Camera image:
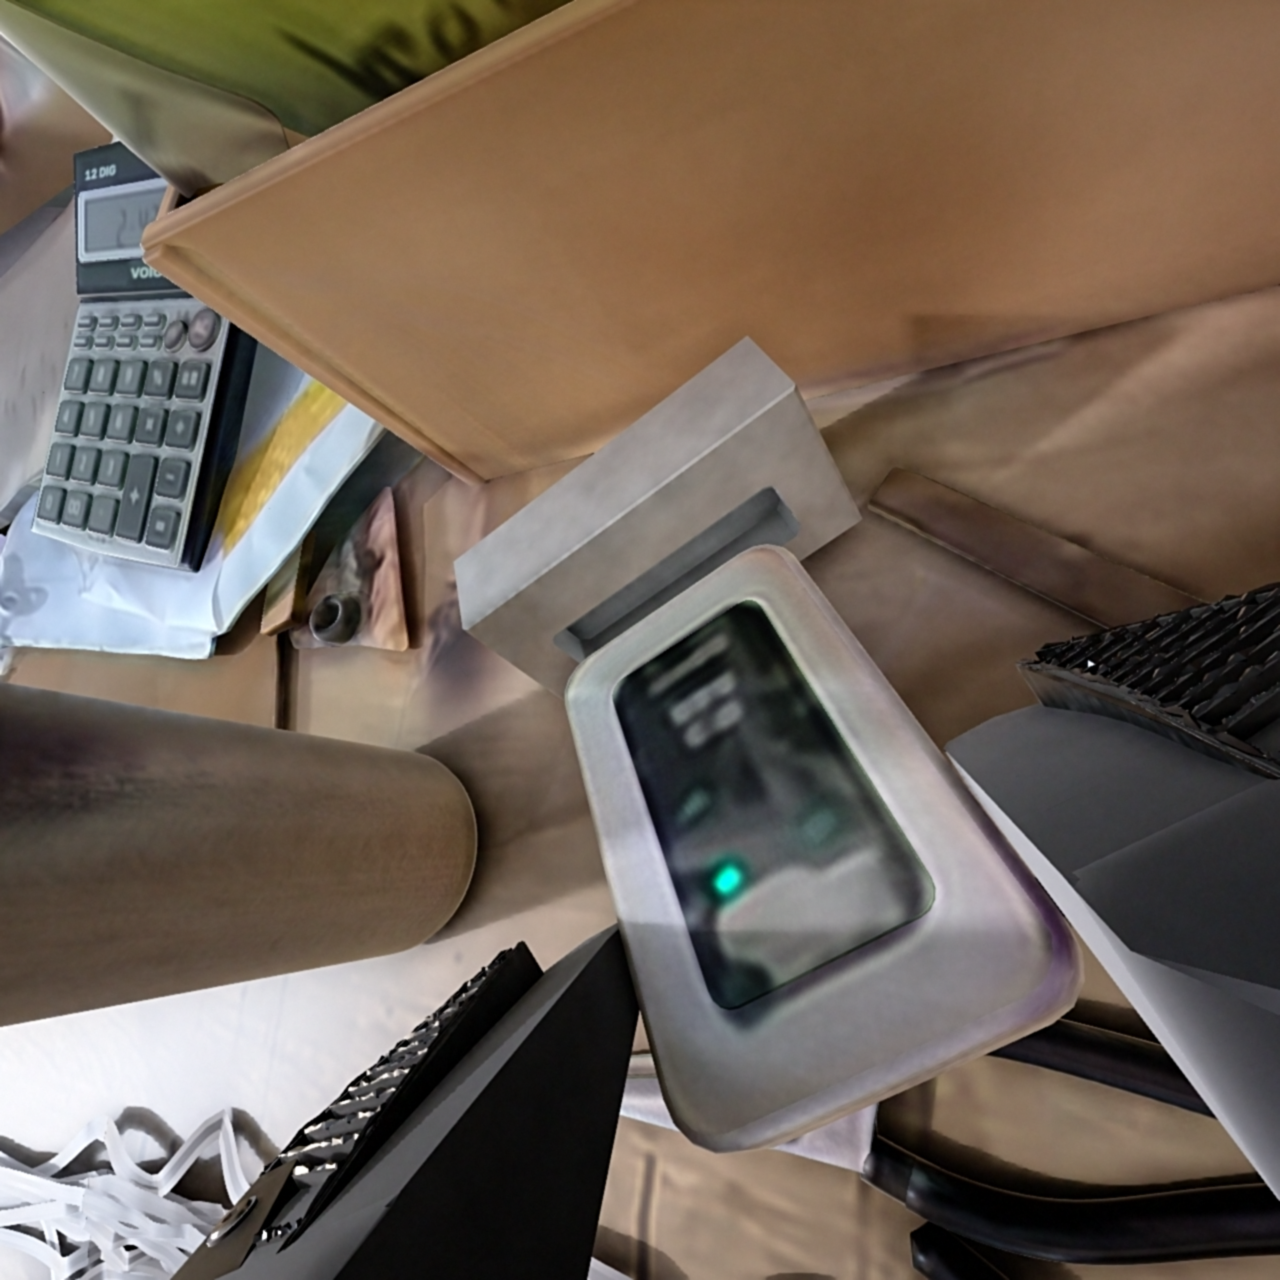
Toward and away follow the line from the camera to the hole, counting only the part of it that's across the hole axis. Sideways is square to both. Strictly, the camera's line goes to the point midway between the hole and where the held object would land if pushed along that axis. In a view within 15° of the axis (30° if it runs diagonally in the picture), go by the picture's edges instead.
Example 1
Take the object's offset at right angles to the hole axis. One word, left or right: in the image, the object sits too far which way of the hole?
left
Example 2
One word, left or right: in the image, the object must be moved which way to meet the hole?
right
